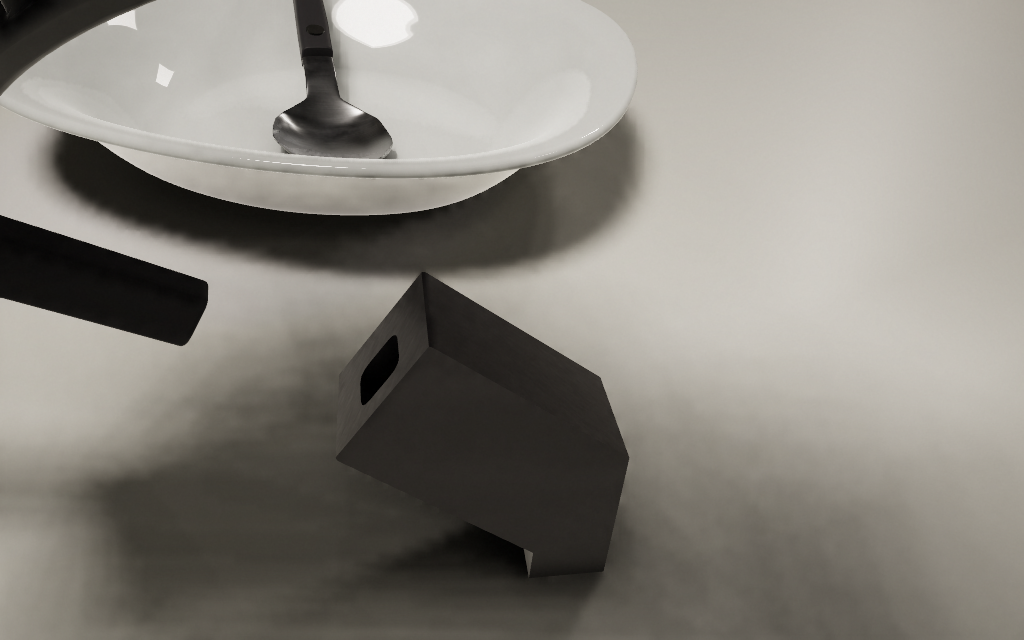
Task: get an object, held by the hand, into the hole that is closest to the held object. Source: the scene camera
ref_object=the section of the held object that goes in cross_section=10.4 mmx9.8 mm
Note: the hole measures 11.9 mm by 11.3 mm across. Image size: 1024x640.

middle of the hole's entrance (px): (379, 369)
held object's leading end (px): (199, 316)
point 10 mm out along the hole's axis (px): (330, 343)
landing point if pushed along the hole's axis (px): (364, 400)
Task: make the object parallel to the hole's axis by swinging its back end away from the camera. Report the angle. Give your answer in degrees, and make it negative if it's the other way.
0
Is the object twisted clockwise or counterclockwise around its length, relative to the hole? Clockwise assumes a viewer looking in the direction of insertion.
counterclockwise
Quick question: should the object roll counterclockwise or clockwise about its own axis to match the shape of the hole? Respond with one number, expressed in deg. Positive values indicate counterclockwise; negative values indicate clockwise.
-4
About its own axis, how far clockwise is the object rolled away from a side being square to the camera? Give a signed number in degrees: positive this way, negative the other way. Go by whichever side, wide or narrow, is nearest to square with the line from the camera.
+30
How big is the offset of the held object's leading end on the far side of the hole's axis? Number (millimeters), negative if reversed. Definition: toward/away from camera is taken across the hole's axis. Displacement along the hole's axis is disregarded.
-1.2
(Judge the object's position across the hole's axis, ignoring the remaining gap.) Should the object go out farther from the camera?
Yes
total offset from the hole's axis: 6.0 mm
